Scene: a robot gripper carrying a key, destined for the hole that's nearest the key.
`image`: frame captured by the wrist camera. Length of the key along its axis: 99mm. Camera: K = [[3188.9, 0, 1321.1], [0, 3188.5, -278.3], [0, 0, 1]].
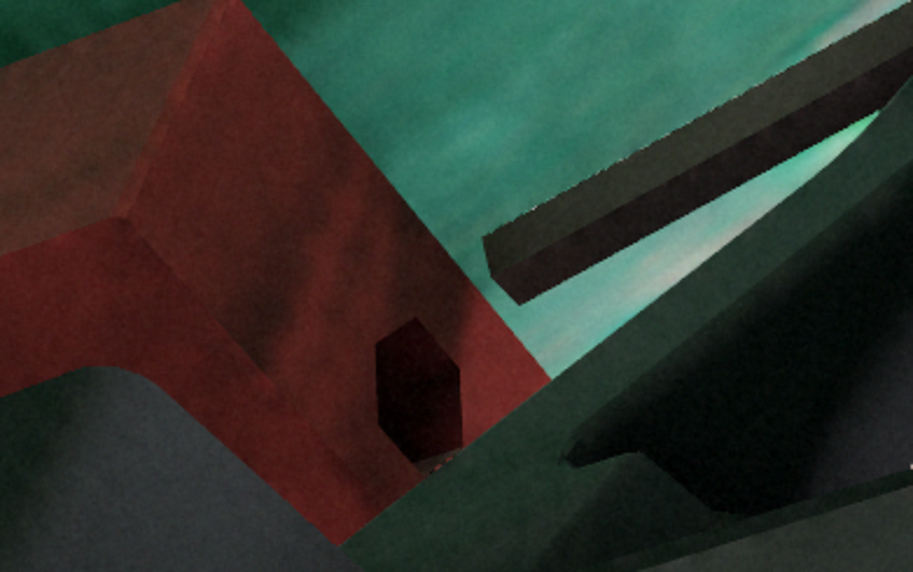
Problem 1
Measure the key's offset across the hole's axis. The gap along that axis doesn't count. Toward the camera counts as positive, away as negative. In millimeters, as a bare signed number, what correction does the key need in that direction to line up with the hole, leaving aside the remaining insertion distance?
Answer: 2
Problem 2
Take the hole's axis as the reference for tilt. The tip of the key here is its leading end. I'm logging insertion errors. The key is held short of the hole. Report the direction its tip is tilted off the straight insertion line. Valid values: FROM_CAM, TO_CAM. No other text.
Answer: TO_CAM
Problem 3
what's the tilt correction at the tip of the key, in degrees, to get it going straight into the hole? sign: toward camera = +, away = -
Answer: -2.7°
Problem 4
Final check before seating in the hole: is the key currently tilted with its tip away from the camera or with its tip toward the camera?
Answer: It is tilted with its tip 2.7° toward the camera.
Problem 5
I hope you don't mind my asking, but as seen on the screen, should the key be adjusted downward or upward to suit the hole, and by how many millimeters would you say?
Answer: Downward, 6 mm
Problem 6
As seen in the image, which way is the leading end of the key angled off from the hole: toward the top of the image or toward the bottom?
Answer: bottom
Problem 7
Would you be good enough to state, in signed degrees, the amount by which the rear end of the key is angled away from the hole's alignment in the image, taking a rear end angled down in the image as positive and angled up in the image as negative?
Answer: -9.5°
